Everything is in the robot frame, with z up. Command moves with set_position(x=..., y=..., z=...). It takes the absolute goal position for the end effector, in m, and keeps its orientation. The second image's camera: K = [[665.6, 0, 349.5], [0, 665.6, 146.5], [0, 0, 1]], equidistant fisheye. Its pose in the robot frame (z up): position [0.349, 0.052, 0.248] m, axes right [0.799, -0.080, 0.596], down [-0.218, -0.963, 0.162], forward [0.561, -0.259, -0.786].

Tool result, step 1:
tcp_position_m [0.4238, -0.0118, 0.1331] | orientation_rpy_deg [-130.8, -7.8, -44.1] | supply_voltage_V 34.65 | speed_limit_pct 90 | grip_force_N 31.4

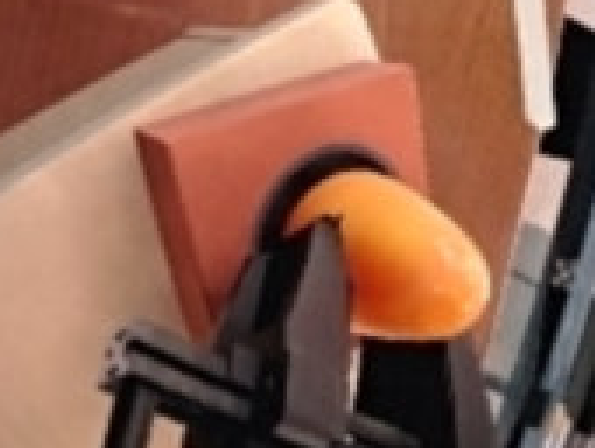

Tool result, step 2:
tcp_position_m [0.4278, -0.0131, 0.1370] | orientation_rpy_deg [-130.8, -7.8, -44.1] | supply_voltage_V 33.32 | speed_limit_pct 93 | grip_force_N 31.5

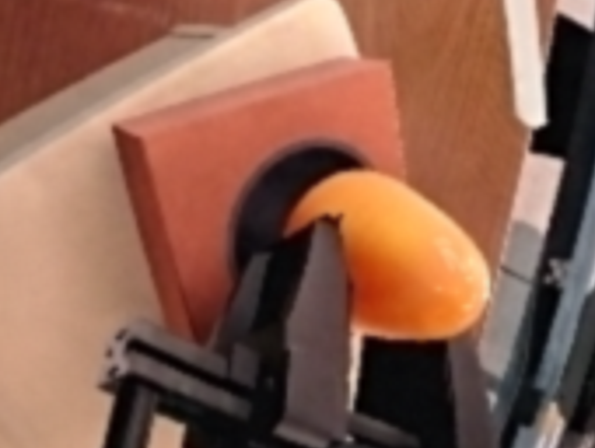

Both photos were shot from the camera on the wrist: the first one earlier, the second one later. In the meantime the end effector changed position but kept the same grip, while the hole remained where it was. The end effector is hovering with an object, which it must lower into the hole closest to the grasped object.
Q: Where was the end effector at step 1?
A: [0.4238, -0.0118, 0.1331]
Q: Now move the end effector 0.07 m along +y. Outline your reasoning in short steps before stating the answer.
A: Now at [0.4278, -0.0131, 0.1370]
Move by [0.0000, 0.0700, 0.0000]
x: 0.4278 + 0.0000 = 0.4278
y: -0.0131 + 0.0700 = 0.0569
z: 0.1370 + 0.0000 = 0.1370
=> set_position(x=0.4278, y=0.0569, z=0.1370)
